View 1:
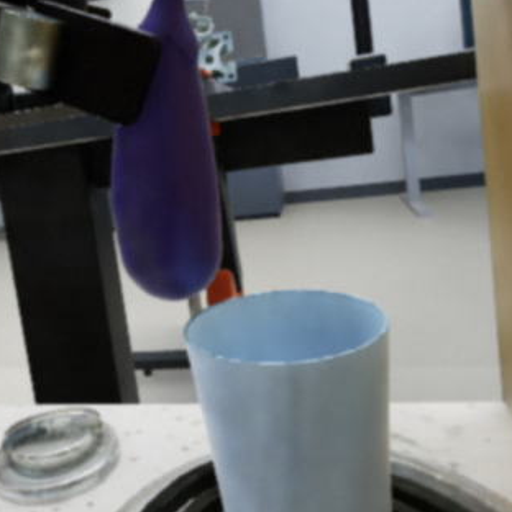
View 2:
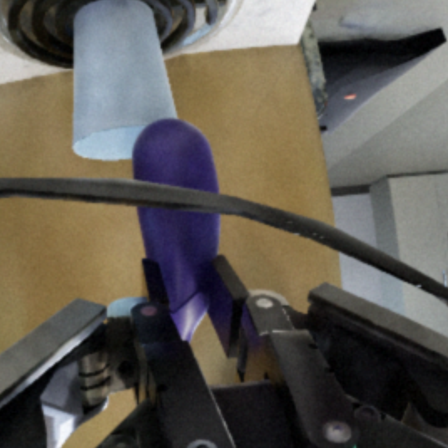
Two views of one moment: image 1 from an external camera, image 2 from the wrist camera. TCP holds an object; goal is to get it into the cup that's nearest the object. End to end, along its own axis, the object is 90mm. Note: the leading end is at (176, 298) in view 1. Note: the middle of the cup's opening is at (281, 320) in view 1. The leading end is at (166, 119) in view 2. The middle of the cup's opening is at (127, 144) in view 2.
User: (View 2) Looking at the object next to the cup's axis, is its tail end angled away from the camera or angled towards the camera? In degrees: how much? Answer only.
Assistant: away, 4.6 degrees
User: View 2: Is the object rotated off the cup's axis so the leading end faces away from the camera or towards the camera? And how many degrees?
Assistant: towards, 4.6 degrees
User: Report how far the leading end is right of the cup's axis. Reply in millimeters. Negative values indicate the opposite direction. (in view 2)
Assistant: 17.0
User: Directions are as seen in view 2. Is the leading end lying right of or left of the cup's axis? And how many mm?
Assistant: right, 17.0 mm
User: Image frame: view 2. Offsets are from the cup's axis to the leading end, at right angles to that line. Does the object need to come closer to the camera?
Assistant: No.
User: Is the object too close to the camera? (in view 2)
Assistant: Yes.
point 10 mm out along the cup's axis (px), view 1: (276, 281)
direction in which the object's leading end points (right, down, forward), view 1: [0.07, 0.99, 0.13]
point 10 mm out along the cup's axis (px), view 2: (129, 166)
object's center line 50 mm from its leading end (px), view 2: (181, 251)
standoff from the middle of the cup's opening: 1.1 mm
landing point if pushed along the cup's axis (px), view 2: (166, 116)
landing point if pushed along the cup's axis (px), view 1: (177, 302)
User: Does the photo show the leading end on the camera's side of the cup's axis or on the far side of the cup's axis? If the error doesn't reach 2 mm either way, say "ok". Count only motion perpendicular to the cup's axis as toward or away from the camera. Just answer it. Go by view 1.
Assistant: far side
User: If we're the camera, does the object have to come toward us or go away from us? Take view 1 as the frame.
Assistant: toward us
